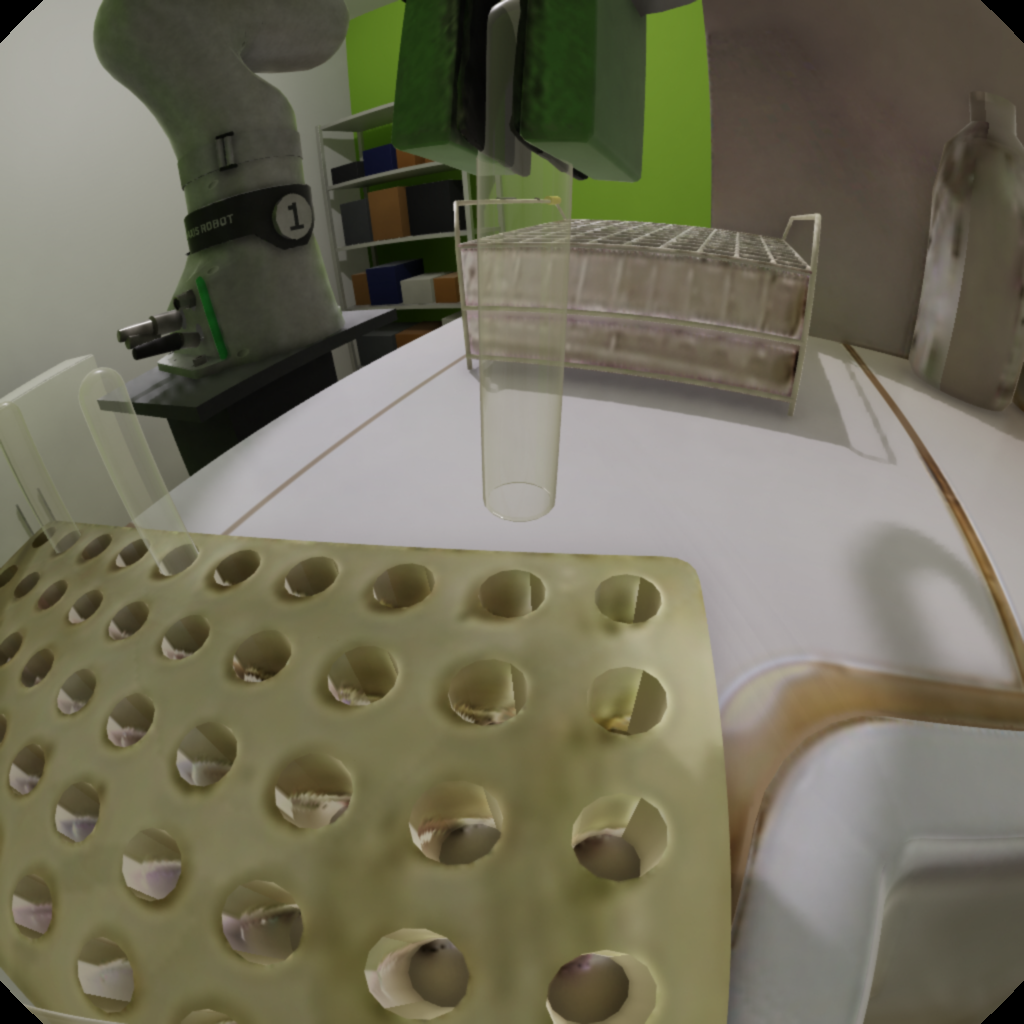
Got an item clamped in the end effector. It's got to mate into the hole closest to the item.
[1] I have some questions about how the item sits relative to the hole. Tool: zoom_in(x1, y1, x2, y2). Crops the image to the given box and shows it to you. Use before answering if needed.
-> zoom_in(230, 190, 700, 660)
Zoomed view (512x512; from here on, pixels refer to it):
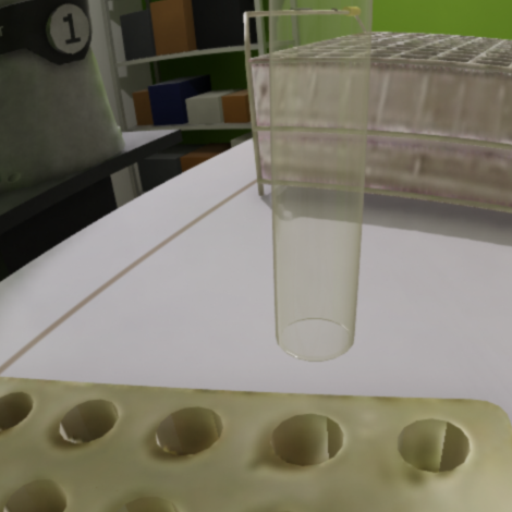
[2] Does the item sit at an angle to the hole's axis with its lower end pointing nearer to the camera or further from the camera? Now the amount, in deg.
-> further, 1°
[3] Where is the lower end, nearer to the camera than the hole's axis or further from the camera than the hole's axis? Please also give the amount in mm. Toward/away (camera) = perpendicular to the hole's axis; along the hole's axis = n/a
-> further, 0.6 mm
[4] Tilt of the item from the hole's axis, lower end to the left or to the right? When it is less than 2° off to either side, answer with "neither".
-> left
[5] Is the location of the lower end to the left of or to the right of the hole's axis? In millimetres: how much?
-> right, 2.4 mm
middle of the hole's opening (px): (307, 438)
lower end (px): (315, 339)
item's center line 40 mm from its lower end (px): (320, 48)
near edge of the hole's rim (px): (309, 466)
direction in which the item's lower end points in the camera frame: [-0.01, 0.80, 0.60]
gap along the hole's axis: 19.6 mm
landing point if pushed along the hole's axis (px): (321, 435)
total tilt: 4°
